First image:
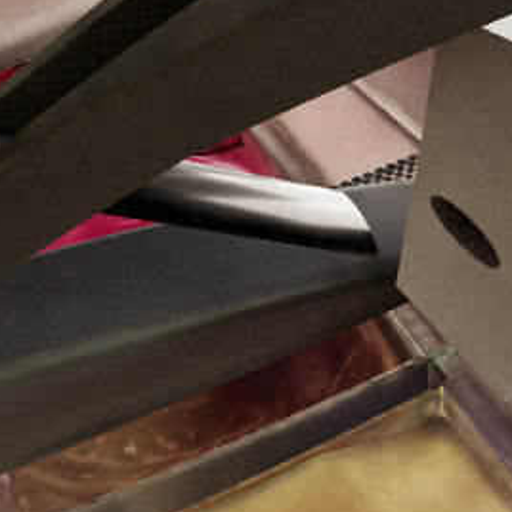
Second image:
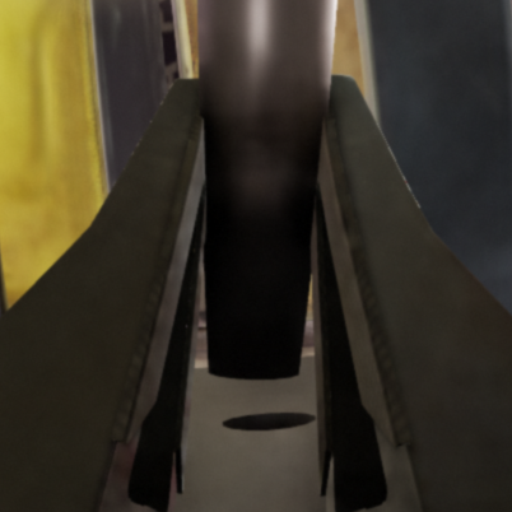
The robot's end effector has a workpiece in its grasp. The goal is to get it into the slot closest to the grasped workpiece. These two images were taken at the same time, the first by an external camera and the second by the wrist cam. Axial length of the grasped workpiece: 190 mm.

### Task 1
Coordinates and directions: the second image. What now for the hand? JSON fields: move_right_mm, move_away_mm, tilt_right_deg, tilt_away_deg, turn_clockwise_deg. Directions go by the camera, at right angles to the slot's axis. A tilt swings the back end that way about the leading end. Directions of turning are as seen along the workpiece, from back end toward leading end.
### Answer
{"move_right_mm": 0.9, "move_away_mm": 5.4, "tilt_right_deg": -7, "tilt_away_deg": 18, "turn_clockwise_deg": 0}
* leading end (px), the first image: [356, 222]
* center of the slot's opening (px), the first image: [463, 230]
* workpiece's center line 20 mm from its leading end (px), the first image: [217, 196]
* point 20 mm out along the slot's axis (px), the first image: [351, 253]
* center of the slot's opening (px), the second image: [268, 421]
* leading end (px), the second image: [253, 373]
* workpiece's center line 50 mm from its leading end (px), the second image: [260, 194]
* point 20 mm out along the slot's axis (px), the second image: [255, 356]
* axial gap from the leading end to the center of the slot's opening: 20 mm
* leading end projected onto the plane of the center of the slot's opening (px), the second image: [267, 439]
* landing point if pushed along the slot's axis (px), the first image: [471, 200]
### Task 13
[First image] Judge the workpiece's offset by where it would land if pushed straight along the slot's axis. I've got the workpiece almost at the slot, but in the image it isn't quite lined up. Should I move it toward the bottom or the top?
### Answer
bottom
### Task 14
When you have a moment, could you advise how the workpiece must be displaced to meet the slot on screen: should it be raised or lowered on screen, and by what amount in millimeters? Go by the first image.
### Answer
Lowered, 4 mm
